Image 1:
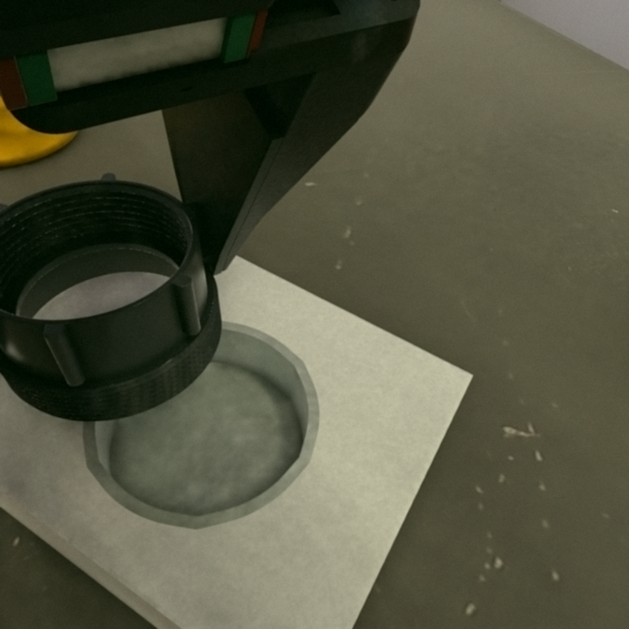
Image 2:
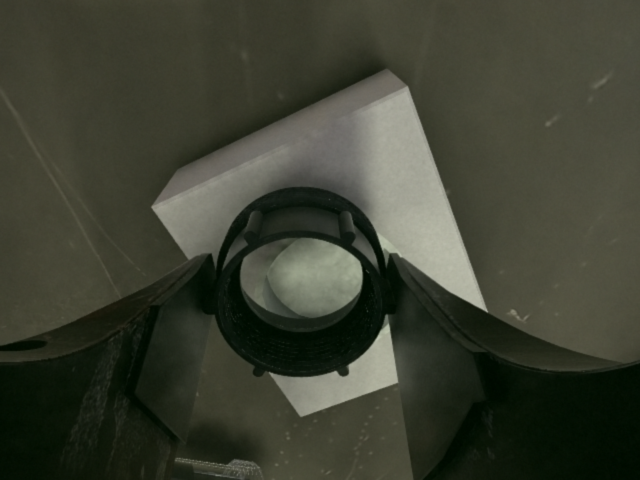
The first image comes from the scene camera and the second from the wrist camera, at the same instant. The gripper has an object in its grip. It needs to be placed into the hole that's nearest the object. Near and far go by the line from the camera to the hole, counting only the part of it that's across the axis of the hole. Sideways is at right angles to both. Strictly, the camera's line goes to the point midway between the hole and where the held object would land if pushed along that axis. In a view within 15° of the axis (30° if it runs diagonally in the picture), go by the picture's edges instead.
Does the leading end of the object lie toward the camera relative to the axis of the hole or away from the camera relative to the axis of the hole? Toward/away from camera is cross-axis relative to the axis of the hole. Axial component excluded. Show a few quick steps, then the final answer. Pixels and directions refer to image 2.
Image 2: leading end at (303, 261), hole at (333, 293)
Image 1: leading end at (118, 334), hole at (205, 409)
Let g be the gap along the axis, d the offset away from image 2's camera, and s the offset to the right in image 2
s ≈ -11.0 mm
In image 2 it looks -12.8 mm out along the axis: 0.58 g + 0.81 d + 0.04 s = -12.8
In image 1 it looks 23.6 mm out along the axis: 0.51 g - 0.79 d + 0.35 s = 23.6
Solving: g = 14.3 mm, d = -25.5 mm
Final answer: Toward
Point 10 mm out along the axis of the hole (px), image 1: (202, 390)
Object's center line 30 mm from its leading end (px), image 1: (88, 248)
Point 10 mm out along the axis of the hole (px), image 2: (335, 308)
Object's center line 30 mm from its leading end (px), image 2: (301, 306)
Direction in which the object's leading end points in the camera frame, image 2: [-0.02, -0.41, 0.91]
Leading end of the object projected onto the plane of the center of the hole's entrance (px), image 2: (303, 241)
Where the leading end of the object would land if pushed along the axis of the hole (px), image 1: (127, 364)
